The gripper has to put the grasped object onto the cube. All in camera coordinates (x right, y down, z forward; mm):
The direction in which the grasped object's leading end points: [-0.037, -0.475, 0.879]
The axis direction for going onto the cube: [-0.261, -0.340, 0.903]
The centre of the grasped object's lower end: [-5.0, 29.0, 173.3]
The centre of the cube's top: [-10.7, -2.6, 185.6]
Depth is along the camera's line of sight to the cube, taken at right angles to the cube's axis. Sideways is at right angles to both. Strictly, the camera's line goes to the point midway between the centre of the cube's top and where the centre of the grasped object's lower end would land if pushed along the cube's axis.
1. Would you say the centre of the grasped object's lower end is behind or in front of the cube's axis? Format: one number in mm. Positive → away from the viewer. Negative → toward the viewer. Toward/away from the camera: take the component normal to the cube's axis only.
22.8
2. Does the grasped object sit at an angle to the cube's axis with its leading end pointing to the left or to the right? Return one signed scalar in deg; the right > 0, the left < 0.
15
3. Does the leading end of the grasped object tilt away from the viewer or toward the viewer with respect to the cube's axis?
toward
